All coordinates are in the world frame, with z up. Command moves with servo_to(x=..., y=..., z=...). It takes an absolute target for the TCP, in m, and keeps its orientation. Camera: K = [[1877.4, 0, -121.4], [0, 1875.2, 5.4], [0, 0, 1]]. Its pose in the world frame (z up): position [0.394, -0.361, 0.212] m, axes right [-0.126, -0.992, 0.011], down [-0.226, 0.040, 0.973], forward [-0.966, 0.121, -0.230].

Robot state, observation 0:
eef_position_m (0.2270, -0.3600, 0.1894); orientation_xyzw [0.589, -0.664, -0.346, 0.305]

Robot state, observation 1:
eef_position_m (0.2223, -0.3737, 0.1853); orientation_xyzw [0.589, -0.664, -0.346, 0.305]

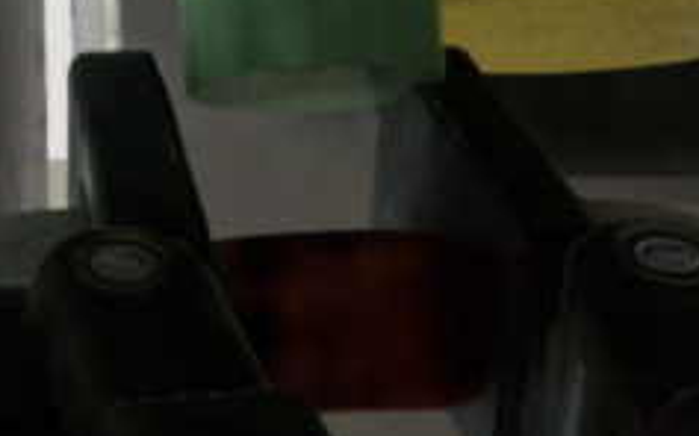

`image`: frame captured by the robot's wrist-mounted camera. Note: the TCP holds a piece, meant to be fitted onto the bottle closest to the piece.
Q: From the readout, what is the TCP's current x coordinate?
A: 0.2223
